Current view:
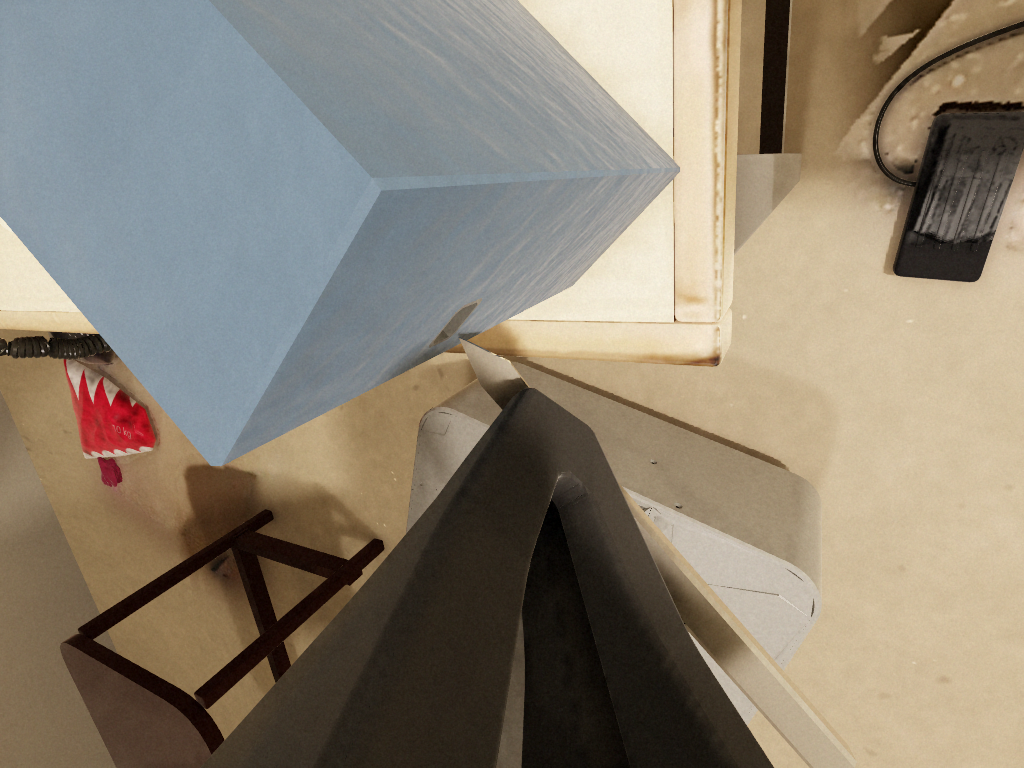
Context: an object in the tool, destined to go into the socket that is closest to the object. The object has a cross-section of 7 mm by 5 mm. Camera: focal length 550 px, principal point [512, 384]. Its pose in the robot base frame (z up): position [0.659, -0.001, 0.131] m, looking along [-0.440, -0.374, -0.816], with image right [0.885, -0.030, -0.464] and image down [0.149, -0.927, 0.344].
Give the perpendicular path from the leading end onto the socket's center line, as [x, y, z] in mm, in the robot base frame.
[2.4, 2.6, 3.3]

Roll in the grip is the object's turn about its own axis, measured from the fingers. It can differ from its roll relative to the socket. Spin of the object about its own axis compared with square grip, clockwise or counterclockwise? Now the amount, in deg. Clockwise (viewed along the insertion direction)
20 degrees clockwise

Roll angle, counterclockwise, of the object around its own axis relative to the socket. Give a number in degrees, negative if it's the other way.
-19

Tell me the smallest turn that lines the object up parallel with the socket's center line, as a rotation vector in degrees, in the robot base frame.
[-5, -5, 6]

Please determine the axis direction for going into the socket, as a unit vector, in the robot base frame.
[-0.74, 0.68, 0.00]

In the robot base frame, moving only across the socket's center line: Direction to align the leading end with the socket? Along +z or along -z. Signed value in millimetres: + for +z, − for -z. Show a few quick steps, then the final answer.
Move right ≈ 0.9 mm, along [0.55, 0.60, -0.58]
Move farther from the camera ≈ -4.7 mm, along [-0.39, -0.43, -0.81]
z: 0.9 × -0.58 + -4.7 × -0.81 = 3.3 mm
Answer: 3.3

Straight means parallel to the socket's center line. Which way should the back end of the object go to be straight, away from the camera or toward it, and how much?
Toward the camera, 10 degrees.

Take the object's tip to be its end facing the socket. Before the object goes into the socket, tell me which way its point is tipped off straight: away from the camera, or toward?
Toward

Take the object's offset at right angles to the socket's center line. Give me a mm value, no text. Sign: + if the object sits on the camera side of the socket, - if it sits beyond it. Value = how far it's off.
-4.7
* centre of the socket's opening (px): [455, 323]
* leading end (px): [459, 336]
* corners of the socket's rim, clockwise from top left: [459, 309], [480, 300], [452, 335], [430, 345]
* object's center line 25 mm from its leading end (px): [563, 454]
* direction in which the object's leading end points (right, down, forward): [-0.66, -0.75, -0.10]
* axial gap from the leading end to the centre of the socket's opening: 1.0 mm
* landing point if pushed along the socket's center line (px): [455, 332]
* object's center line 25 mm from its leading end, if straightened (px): [567, 456]
